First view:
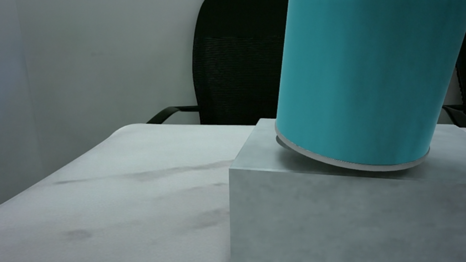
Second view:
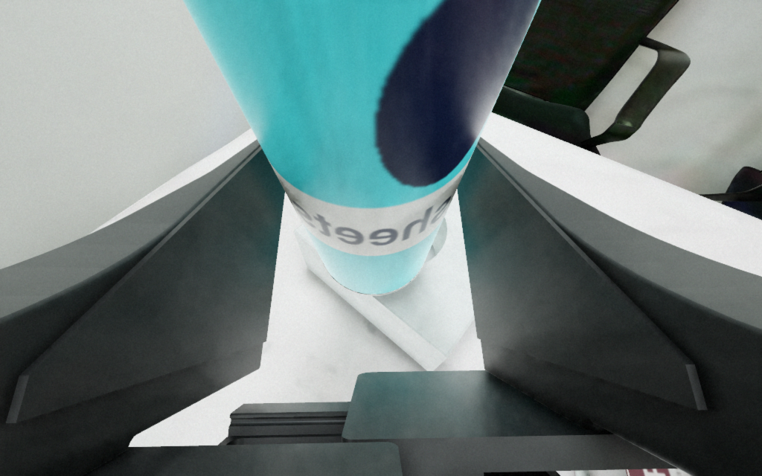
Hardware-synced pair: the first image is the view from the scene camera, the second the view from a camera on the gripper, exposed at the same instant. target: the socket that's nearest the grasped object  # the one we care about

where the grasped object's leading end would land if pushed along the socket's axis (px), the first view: (345, 155)
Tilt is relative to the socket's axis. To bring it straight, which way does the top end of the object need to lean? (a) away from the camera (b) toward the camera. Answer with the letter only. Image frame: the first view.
a
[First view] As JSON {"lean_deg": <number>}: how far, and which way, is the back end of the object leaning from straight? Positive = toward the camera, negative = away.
{"lean_deg": 8}
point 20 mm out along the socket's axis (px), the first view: (340, 101)
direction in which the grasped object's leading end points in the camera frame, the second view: [-0.01, 0.39, 0.92]
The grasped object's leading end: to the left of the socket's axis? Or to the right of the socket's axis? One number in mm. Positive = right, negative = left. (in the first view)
4
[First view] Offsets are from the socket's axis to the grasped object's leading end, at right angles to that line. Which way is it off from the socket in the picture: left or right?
Right
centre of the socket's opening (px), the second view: (397, 224)
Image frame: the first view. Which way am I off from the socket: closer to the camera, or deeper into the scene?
Closer to the camera.
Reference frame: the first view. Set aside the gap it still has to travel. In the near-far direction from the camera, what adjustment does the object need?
Move it farther from the camera.
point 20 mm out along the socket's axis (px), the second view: (400, 205)
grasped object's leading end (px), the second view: (373, 242)
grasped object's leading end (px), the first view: (347, 133)
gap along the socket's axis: 10 mm
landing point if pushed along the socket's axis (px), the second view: (373, 250)
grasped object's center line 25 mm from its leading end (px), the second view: (373, 223)
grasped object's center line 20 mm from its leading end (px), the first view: (356, 89)
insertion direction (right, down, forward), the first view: [0.02, 0.97, 0.26]
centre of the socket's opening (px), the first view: (338, 139)
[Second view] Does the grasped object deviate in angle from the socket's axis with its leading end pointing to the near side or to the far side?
far side
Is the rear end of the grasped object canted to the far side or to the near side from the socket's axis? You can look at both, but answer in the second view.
near side
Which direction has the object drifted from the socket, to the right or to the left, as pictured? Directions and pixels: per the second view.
It has drifted to the left.
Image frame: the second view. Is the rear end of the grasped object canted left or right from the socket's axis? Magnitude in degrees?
1 degree left
